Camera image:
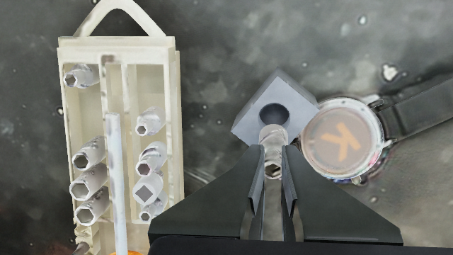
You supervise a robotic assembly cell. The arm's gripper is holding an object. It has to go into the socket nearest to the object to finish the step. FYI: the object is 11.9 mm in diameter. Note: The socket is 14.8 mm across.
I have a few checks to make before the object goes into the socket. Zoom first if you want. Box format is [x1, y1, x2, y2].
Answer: [220, 80, 320, 180]
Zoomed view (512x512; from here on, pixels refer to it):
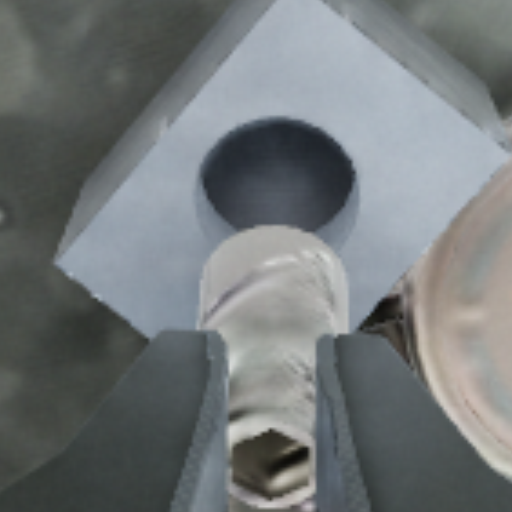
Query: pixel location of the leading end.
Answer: [273, 284]
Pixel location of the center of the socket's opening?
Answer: [276, 197]
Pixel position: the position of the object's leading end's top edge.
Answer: [275, 222]
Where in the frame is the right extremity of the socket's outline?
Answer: [360, 200]
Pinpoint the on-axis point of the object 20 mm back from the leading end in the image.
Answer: [271, 426]
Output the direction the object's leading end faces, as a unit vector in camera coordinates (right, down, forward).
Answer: [0.10, -0.51, 0.85]
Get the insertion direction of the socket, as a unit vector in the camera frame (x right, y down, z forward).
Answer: [0.11, -0.25, 0.96]
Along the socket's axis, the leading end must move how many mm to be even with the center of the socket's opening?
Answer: Hard to tell when looking along the axis: about 6 to 28 mm. A look from the side would help.
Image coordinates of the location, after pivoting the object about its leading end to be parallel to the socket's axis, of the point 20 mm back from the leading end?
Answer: [271, 358]
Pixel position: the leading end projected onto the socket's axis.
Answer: [274, 249]
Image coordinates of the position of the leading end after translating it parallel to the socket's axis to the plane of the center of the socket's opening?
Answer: [275, 230]
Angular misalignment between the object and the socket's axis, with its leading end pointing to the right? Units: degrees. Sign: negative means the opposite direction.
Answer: -0.5
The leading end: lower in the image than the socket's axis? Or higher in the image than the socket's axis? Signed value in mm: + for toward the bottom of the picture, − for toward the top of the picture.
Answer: 3.0
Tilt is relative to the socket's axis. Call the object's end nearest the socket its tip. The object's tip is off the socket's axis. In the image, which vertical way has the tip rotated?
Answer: Up
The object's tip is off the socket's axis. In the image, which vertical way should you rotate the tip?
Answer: Down
